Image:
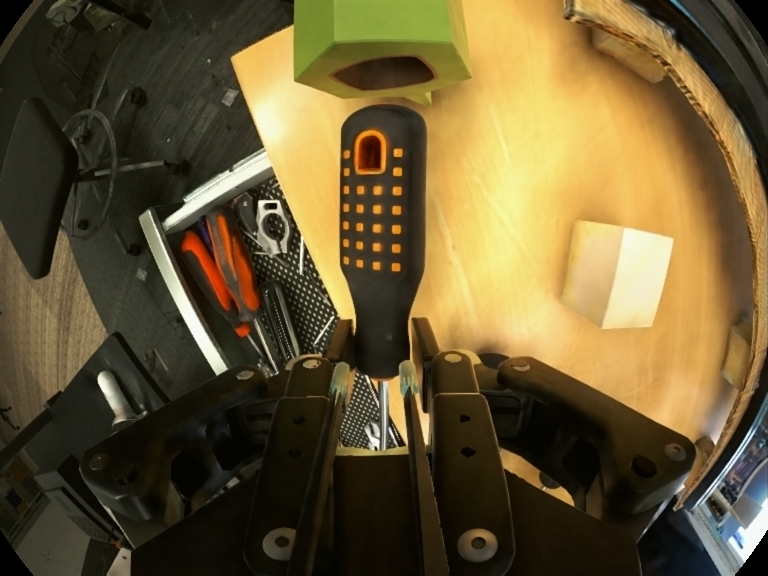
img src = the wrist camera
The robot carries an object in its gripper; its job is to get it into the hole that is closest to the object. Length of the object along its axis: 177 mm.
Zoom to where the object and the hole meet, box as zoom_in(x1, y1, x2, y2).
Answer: zoom_in(180, 0, 600, 420)
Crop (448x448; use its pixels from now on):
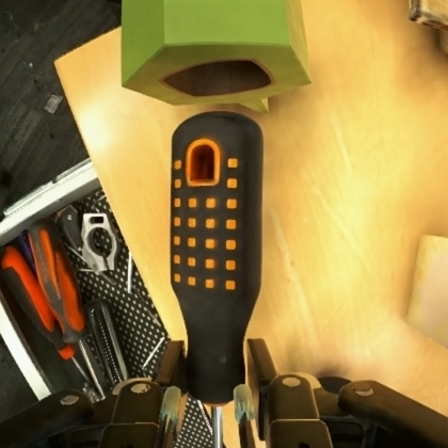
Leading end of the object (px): (219, 111)
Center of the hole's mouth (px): (218, 80)
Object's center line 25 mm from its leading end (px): (219, 181)
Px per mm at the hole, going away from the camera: 1.0
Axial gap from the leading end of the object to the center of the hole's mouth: 11.2 mm
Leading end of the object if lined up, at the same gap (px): (220, 109)
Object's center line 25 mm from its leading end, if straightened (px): (223, 181)
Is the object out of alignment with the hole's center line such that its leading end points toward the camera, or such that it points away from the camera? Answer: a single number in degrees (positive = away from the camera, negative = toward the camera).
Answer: 1.1
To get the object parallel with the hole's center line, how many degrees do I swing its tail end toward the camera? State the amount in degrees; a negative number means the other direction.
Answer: -1.1
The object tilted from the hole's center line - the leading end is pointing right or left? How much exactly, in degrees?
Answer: 3.5° right
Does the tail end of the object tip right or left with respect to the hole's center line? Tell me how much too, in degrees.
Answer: 3.5° left
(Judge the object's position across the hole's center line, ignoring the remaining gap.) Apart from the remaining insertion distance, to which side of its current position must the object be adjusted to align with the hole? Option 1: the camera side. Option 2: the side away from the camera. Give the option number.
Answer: 1
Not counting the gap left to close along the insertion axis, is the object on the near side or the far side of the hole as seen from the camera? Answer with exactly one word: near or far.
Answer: far
